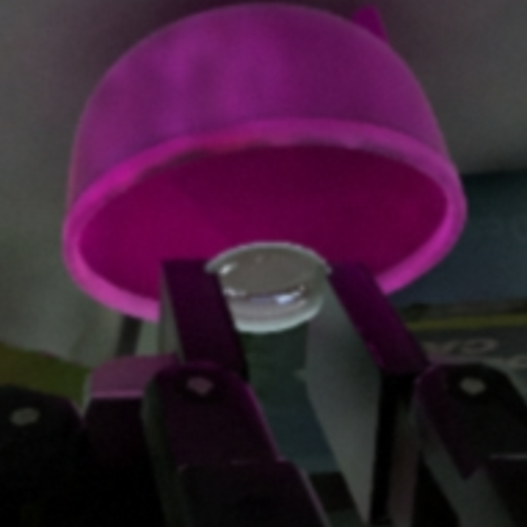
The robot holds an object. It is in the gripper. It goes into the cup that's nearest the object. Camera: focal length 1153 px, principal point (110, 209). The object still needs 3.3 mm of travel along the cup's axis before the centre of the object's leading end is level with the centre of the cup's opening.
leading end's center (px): (261, 268)
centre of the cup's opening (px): (262, 246)
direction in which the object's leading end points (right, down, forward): [-0.03, -0.84, 0.54]
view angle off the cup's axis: 63°
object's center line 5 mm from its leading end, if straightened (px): (265, 299)
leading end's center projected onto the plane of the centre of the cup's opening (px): (259, 248)
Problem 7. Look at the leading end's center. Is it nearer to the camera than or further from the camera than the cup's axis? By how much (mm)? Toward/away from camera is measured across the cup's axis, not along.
further, 1 mm
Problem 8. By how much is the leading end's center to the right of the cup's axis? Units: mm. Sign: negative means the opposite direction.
0
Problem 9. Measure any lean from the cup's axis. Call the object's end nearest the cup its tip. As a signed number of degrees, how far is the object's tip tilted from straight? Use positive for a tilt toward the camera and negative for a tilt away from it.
-3°
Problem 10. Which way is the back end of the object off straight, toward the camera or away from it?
Toward the camera, by 3°.
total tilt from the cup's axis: 3°
